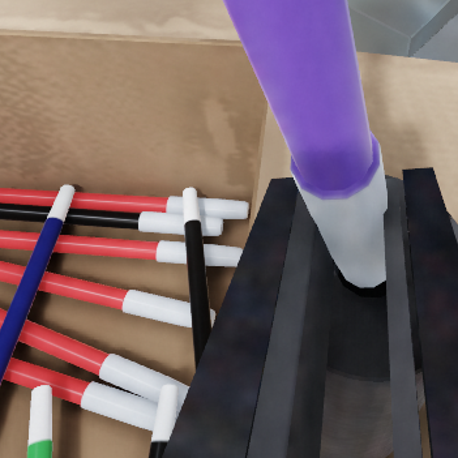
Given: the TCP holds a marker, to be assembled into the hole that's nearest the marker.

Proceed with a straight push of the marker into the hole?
Not yet. Swing the marker's rear end 8° to the right and 13° away from the viewer, pivoting on its lower end. Move the marker 0.7 mm away from the viewer. Then push it straight in.
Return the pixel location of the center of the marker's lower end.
(366, 262)
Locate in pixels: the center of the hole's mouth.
(369, 261)
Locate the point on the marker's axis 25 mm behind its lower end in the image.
(350, 206)
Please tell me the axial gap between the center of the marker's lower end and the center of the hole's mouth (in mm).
1.1
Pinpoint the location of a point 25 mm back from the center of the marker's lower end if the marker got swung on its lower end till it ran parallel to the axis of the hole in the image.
(386, 173)
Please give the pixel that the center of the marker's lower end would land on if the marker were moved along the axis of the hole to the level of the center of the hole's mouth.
(366, 265)
